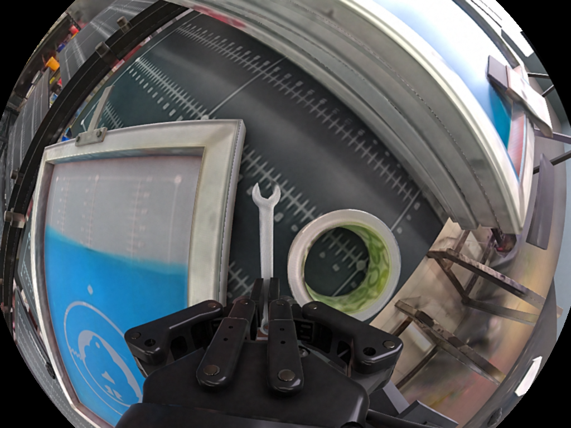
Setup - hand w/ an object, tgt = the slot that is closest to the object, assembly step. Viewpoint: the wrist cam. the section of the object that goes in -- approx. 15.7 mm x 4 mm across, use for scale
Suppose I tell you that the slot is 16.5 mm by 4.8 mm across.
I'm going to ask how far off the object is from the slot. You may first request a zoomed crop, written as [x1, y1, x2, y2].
[220, 260, 320, 360]
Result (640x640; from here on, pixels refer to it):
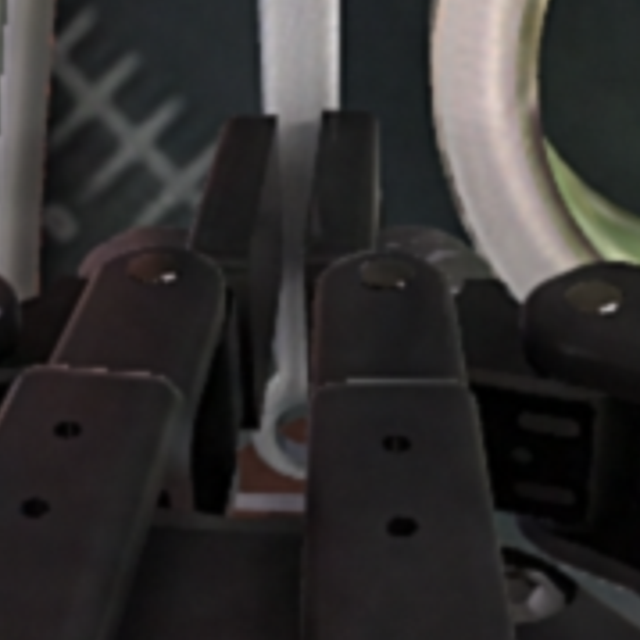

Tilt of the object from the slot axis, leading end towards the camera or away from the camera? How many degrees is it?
away, 10 deg

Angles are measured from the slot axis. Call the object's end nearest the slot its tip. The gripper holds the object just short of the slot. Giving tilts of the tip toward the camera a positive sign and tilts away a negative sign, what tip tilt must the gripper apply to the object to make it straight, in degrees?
+10°

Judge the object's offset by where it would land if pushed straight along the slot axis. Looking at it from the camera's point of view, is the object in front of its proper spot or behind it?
front

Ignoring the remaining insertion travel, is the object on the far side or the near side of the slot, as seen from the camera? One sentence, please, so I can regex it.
It is on the near side.

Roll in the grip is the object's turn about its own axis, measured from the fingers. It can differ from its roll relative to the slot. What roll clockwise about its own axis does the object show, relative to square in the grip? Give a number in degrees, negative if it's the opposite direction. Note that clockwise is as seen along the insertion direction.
-2

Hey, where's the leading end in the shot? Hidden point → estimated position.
(311,471)

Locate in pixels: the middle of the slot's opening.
(283,502)

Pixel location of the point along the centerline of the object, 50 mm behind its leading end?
(301,149)

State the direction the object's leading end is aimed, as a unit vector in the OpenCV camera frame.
[0.00, 1.00, 0.07]

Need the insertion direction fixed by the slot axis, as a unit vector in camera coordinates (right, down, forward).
[0.01, 0.99, -0.10]

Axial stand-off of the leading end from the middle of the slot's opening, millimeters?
11 mm

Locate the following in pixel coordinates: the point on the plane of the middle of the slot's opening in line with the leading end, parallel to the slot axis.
(314,536)

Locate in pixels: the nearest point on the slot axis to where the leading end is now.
(280,439)

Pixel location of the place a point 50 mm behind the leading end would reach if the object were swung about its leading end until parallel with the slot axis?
(301,128)

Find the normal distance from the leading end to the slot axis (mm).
11 mm
